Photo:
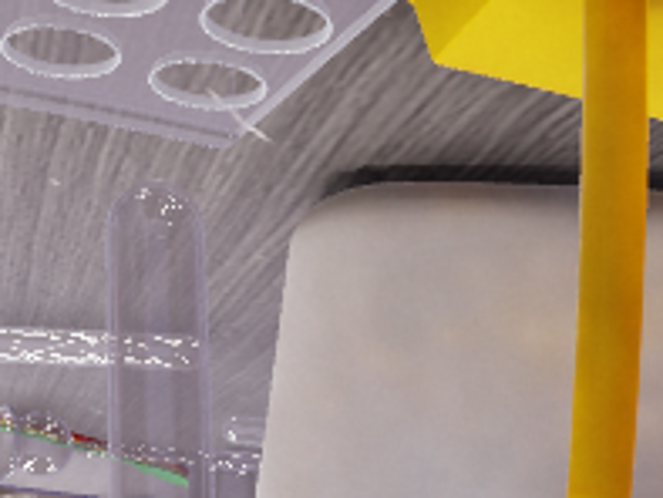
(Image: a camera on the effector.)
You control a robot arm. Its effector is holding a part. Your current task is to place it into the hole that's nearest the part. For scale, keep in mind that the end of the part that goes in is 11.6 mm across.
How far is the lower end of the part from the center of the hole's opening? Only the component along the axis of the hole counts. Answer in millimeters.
13.8 mm
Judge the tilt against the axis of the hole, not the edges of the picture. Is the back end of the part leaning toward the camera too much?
Yes
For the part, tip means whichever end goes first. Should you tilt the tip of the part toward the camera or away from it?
toward
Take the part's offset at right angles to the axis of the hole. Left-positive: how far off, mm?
5.1 mm
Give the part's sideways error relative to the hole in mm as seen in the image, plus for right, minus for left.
-5.1 mm
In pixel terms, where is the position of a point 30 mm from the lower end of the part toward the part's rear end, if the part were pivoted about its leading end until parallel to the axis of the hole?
(127, 431)
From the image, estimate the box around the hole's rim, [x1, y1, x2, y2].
[152, 62, 263, 108]
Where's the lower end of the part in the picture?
(154, 184)
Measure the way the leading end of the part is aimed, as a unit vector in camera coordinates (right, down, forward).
[-0.02, -0.99, 0.15]
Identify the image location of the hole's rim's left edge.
(151, 80)
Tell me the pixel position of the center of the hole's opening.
(207, 86)
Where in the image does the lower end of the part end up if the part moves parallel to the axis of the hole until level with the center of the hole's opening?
(165, 80)
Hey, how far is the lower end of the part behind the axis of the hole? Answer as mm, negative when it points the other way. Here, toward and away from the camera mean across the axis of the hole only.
-0.5
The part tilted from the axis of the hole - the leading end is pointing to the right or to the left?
Left
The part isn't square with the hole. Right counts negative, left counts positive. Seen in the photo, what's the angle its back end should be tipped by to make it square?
7°
